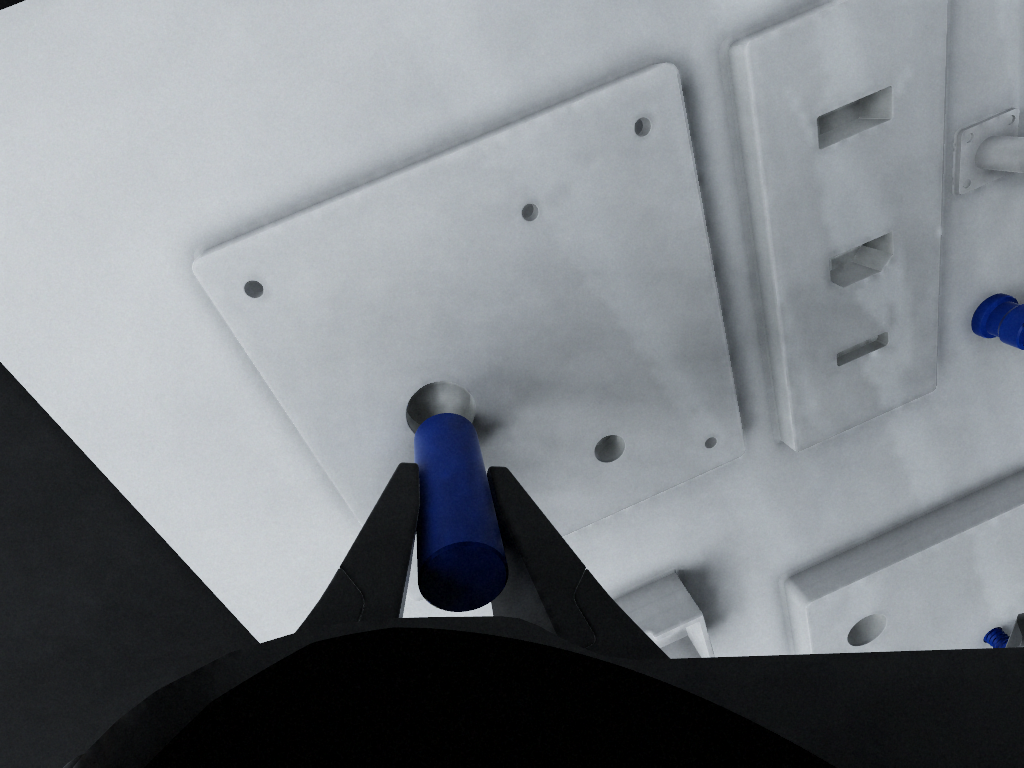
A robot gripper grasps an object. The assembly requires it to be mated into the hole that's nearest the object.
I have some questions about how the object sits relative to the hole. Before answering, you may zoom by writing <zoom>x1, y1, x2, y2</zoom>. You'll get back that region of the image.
<zoom>300, 350, 570, 620</zoom>
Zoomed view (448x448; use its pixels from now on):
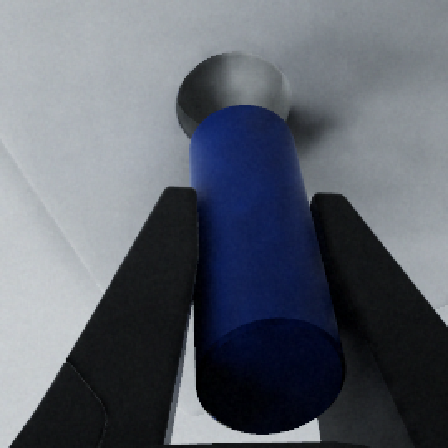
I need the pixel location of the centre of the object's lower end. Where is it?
[242, 149]
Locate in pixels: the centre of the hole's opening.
[234, 104]
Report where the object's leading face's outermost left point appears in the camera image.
[190, 161]
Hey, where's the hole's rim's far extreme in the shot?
[245, 151]
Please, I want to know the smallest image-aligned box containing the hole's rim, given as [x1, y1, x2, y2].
[176, 53, 290, 153]
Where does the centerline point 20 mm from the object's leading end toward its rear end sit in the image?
[251, 224]
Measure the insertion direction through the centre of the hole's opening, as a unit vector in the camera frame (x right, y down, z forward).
[-0.22, -0.43, 0.88]
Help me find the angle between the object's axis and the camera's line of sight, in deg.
30
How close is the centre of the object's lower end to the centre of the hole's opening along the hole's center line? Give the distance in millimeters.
2.3 mm
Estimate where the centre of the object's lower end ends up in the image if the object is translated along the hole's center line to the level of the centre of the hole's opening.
[240, 142]
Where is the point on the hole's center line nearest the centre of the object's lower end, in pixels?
[236, 111]
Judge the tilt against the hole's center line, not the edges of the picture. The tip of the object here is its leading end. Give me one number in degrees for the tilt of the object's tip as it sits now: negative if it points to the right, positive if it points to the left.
-3°
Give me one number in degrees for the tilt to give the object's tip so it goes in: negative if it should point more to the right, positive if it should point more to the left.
+3°
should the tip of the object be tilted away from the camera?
no
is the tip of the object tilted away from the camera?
yes
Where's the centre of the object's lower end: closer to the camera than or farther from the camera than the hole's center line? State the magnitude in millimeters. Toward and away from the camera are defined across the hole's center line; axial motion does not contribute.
6.7 mm farther
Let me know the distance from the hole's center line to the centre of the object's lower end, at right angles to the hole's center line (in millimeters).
6.8
